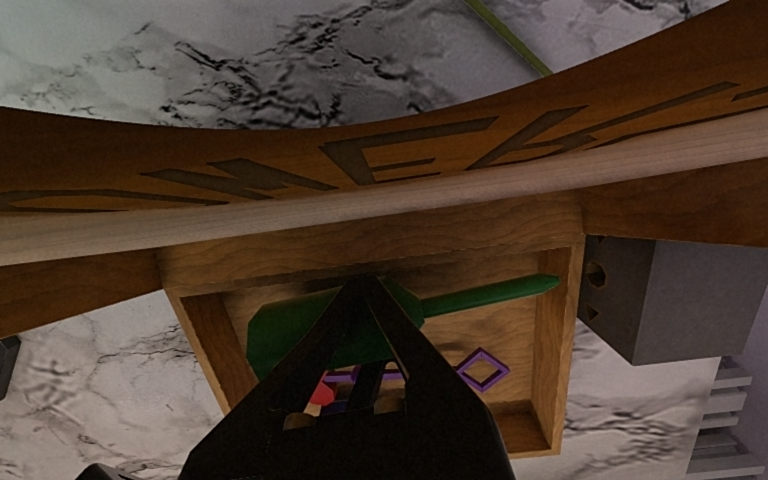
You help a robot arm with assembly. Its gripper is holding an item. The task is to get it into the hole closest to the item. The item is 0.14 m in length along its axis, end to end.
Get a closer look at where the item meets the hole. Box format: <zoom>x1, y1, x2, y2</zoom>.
<zoom>480, 180, 650, 350</zoom>
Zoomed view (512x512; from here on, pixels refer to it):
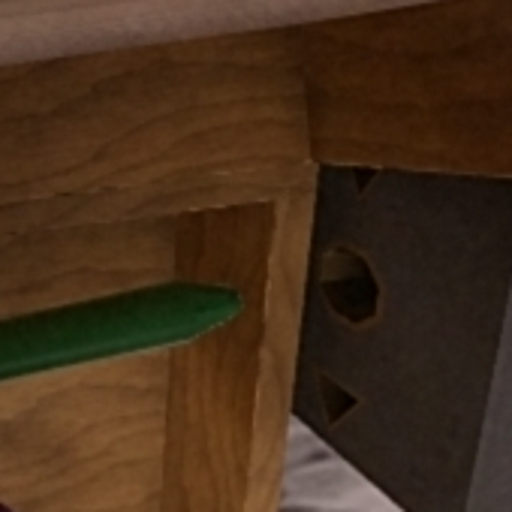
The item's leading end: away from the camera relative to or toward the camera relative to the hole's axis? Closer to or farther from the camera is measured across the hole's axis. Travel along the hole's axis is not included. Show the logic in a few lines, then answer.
Leading end at [235, 298], hole at [348, 284]
Gap along the axis ≈ 19.5 mm
Pushed straight in, it lands at [371, 281]
Its miss has a component of 23.3 px toward the camera
Scale that way ≈ 4.83 px/mm
Offset = 23.3 / 4.83 = 4.8 mm
Answer: Toward
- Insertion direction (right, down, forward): [0.99, -0.14, -0.05]
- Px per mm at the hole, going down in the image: 6.8
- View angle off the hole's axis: 56 degrees
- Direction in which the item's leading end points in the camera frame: [0.96, -0.24, -0.11]
